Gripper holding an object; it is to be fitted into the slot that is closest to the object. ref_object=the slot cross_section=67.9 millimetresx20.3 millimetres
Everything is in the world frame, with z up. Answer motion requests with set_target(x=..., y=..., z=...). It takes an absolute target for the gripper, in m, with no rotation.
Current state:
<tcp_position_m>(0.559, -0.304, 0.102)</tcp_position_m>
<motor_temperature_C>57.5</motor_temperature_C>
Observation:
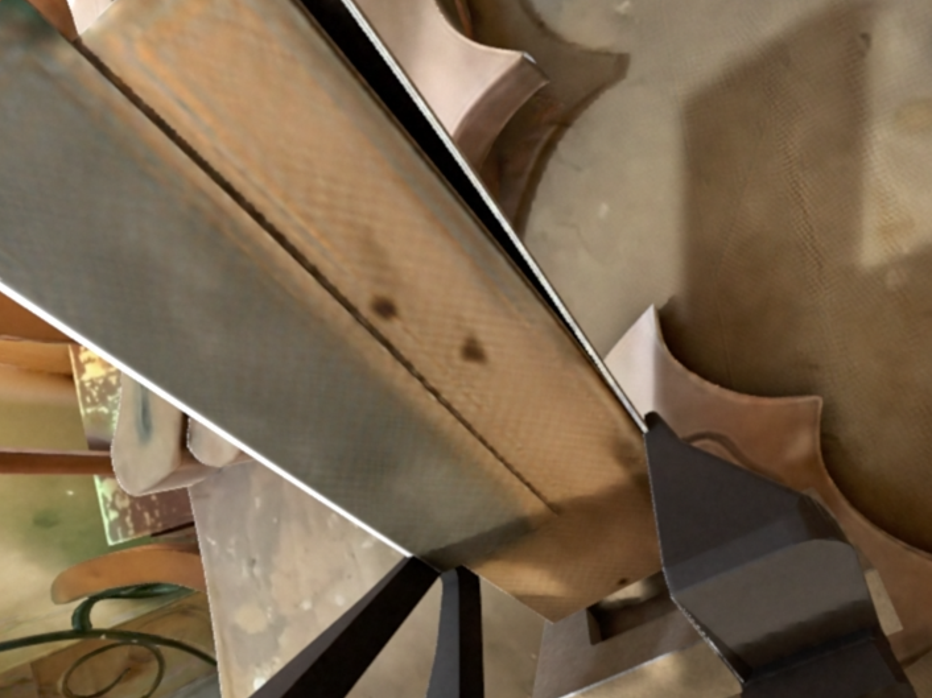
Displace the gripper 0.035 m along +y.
set_target(x=0.559, y=-0.269, z=0.102)
